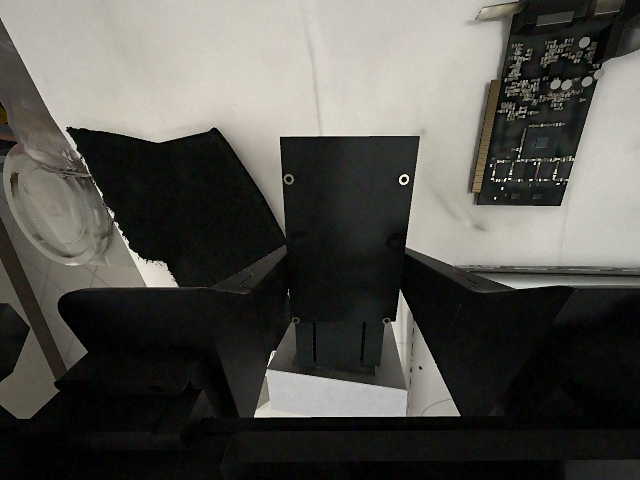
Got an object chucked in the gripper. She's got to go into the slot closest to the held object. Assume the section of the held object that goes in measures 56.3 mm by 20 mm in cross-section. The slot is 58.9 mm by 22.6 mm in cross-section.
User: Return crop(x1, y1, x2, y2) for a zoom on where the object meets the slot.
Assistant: crop(170, 100, 530, 460)
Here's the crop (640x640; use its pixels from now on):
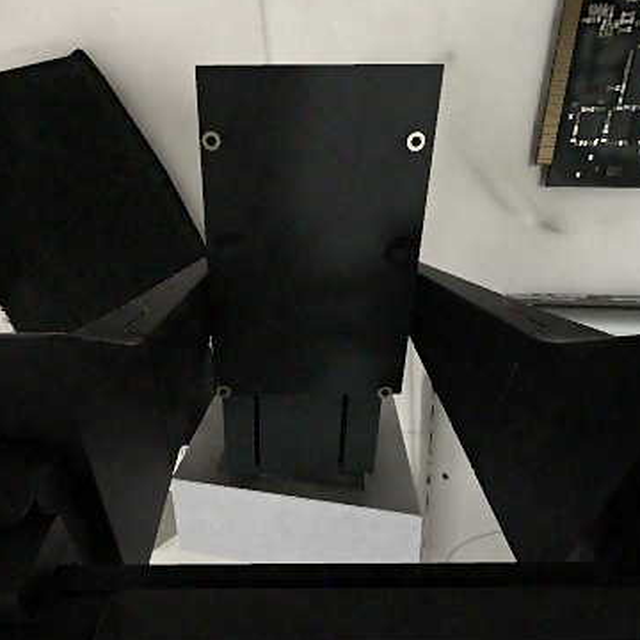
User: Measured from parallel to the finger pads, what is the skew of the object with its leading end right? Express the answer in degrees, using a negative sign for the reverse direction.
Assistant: 0
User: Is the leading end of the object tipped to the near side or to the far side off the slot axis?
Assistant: far side
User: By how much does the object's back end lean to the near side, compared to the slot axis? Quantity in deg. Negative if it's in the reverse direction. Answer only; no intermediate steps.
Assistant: 4
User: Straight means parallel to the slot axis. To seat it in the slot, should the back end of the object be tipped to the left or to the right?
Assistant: left
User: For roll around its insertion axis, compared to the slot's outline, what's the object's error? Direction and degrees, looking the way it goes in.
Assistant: Counterclockwise 12°
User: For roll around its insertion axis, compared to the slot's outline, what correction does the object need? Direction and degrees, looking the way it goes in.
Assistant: Clockwise 12°
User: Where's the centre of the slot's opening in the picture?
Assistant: (292, 456)
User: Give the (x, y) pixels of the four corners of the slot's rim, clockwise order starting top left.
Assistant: (232, 428), (365, 443), (369, 491), (215, 469)
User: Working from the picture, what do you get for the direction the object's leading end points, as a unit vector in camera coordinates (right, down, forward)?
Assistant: [0.01, 0.95, 0.30]
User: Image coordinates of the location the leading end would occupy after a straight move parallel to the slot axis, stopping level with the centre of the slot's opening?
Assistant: (297, 456)
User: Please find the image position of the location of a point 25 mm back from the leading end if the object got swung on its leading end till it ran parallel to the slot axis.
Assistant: (296, 397)
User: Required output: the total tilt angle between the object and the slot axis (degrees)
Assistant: 4
